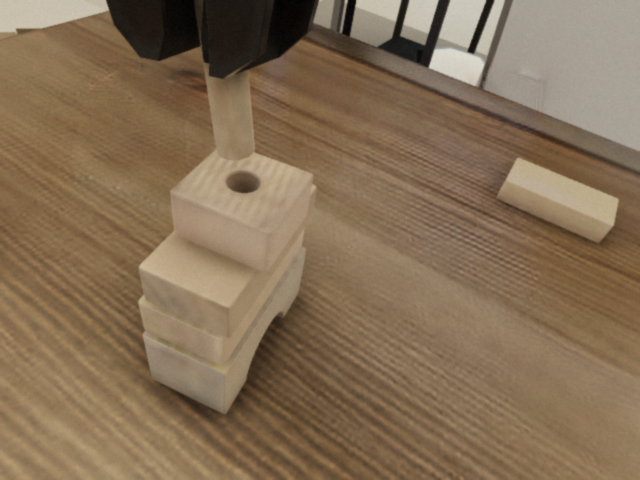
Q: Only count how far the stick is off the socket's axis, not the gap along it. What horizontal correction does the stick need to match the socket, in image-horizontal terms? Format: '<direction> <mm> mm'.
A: right 2.0 mm
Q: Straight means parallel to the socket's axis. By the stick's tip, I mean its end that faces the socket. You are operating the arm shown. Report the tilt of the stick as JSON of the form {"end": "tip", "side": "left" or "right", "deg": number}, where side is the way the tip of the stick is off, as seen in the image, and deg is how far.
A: {"end": "tip", "side": "right", "deg": 7}
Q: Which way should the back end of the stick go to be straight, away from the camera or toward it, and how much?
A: Toward the camera, 3 degrees.
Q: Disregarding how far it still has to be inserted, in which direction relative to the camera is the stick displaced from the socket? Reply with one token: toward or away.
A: toward
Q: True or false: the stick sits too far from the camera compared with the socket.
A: False
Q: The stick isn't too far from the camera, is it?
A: No, it isn't.
